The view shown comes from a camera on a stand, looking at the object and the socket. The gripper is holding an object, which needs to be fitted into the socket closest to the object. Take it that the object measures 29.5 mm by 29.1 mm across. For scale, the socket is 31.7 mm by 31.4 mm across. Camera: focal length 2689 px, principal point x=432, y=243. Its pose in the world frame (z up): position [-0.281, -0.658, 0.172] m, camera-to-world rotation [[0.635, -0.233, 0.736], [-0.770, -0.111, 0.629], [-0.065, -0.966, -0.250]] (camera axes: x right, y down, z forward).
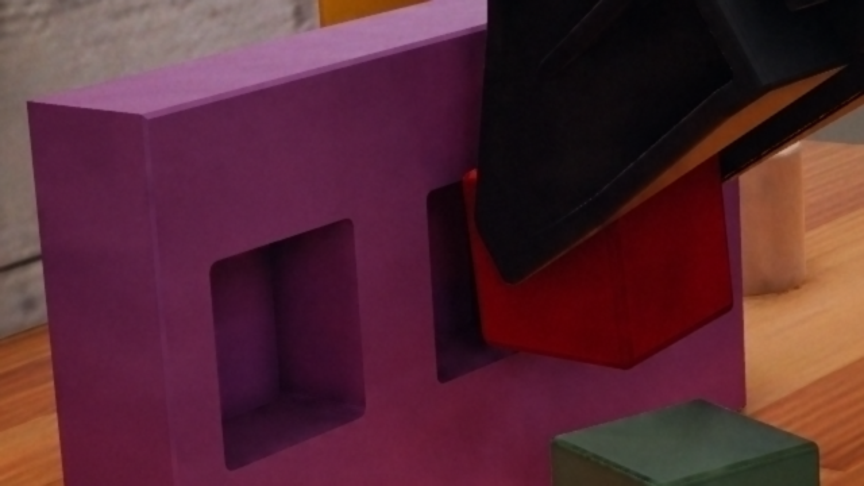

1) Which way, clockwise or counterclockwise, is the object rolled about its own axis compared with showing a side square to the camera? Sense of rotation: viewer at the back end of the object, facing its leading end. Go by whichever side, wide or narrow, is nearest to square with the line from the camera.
counterclockwise
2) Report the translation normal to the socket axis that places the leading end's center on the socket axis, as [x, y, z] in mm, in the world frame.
[-5.2, 0.0, -4.8]
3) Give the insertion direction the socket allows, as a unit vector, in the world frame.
[0.00, 1.00, 0.00]
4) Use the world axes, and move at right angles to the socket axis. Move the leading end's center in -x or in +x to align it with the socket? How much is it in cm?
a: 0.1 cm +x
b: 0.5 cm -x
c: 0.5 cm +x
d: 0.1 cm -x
b
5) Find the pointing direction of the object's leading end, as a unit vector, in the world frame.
[0.03, 1.00, -0.01]
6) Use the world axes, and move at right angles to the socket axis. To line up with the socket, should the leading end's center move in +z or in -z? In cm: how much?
0.5 cm -z
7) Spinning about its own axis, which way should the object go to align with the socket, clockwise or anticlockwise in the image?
It should go clockwise.
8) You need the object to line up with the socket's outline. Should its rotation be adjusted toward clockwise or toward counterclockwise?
It should be adjusted toward clockwise.
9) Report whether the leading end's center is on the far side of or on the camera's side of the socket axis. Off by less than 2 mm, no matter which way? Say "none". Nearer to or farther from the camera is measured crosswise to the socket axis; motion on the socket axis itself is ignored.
far side
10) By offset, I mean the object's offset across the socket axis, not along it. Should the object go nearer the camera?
Yes
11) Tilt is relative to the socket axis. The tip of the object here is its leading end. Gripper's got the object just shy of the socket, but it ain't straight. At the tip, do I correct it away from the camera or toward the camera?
Toward
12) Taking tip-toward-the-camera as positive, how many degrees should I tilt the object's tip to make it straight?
2 degrees
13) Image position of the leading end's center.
x=526, y=232
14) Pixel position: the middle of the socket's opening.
x=493, y=266
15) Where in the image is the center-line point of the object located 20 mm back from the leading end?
x=624, y=246
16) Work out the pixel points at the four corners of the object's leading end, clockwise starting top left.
x=456, y=173, x=570, y=121, x=591, y=288, x=480, y=347
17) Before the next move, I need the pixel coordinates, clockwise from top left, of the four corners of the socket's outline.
x=425, y=192, x=547, y=152, x=556, y=336, x=437, y=385
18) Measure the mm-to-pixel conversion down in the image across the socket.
6.2
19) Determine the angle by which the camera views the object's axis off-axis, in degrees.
51
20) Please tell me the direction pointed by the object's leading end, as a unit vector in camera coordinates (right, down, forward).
[-0.75, -0.11, 0.66]
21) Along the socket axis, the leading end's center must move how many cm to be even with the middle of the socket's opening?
0.3 cm
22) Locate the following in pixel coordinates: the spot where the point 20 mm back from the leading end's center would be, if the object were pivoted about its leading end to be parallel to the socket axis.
x=626, y=246
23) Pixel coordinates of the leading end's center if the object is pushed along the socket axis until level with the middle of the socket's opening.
x=511, y=230
